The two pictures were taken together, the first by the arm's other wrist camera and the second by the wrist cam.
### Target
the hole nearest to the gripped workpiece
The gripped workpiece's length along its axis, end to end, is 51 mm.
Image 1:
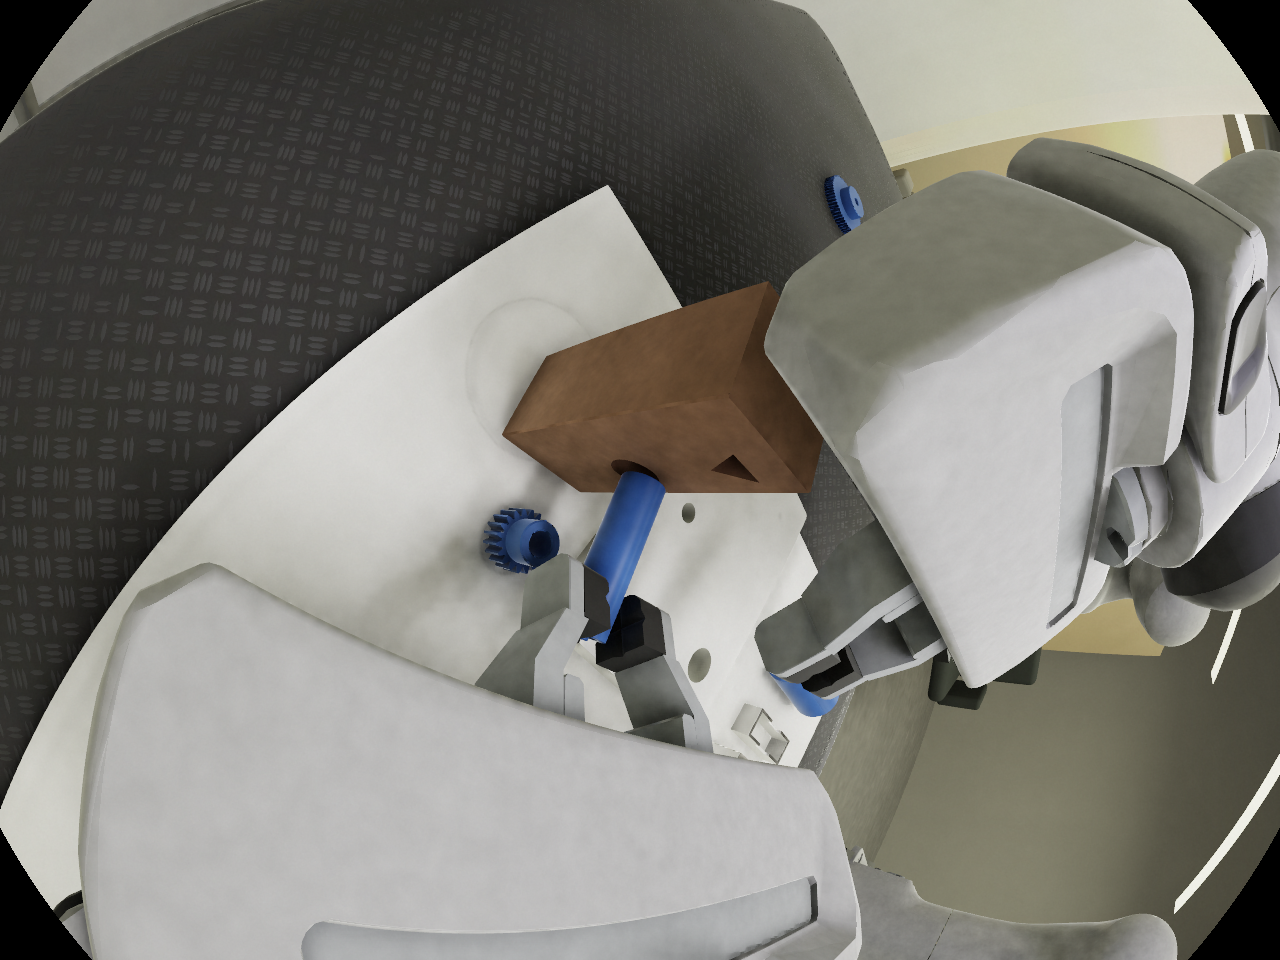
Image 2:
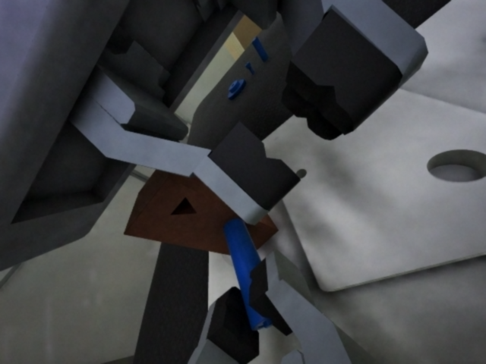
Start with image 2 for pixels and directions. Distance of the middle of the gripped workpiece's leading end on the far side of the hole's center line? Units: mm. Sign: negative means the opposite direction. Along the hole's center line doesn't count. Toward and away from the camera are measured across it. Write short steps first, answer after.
Image 2: leading end at (233, 225), hole at (234, 227)
Image 1: leading end at (644, 481), hole at (634, 473)
Let g be the gap along the axis, d the offset away from image 2's camera, and s the offset to the right in image 2
s ≈ 0.1 mm
In image 2 it looks -0.9 mm out along the axis: 0.8 g + 0.6 d = -0.9
In image 1 it looks 3.7 mm across the axis (right is positive): -0.95 d + 0.32 s = 3.7
Solving: g = 1.8 mm, d = -3.9 mm
So: -3.9
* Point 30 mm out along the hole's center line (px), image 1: (597, 561)
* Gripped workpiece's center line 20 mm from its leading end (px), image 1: (620, 540)
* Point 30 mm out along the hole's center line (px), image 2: (250, 270)
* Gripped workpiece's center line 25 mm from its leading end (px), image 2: (246, 261)
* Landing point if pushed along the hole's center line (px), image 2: (233, 223)
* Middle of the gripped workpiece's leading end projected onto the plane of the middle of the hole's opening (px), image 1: (646, 476)
